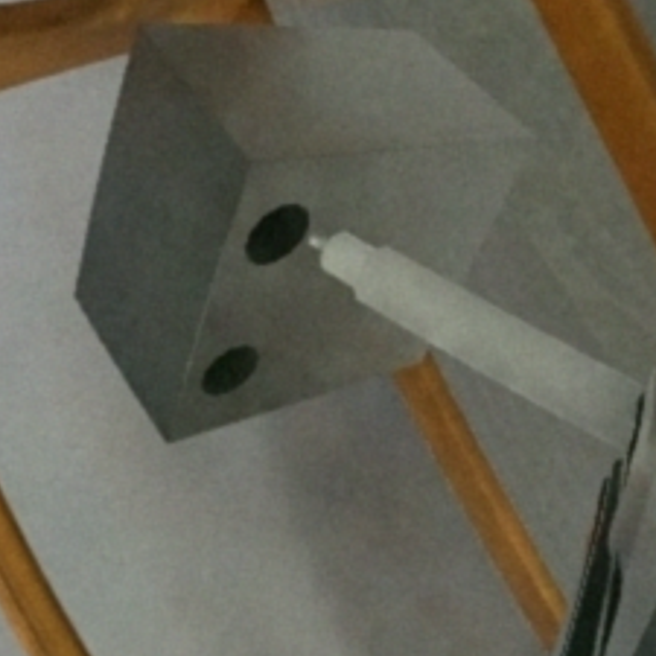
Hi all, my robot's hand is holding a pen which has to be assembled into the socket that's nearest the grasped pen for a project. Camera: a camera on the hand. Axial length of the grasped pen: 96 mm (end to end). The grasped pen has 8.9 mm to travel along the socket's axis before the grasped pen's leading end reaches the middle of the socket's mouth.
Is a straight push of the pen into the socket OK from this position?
Not yet. Swing the pen's tail end 15° left, pivoting on its leading end. Shift the pen 4.3 mm left and 5.8 mm away from the camera. Then slide it straight in.
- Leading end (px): (311, 236)
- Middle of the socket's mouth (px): (277, 235)
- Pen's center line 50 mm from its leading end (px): (560, 379)
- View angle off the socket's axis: 55°
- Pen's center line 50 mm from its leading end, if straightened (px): (507, 449)
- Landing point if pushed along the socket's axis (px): (283, 204)
